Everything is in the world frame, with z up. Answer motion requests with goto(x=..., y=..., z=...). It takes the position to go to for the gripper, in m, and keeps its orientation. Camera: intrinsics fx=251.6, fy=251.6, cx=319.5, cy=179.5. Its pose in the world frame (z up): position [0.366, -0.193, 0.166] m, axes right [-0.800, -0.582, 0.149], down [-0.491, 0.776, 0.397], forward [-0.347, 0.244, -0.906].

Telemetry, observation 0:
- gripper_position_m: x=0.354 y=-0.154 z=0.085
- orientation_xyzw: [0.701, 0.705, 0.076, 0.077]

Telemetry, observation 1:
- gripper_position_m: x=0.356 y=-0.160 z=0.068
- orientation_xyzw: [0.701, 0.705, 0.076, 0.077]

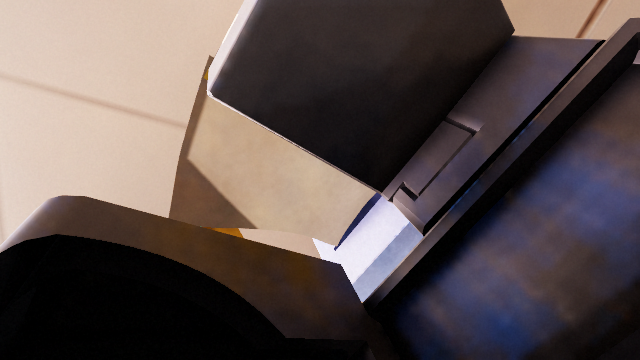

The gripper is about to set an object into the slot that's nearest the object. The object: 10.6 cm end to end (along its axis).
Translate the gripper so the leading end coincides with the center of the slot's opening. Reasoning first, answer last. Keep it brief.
Now at x=0.356 y=-0.160 z=0.068
Move by x=-0.002 y=0.003 z=-0.002
x: 0.356 - 0.002 = 0.354
y: -0.160 + 0.003 = -0.157
z: 0.068 - 0.002 = 0.066
=> goto(x=0.354, y=-0.157, z=0.066)

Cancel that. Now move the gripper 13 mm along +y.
goto(x=0.356, y=-0.147, z=0.068)

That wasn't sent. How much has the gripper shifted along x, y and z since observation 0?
x=0.002 y=-0.006 z=-0.017
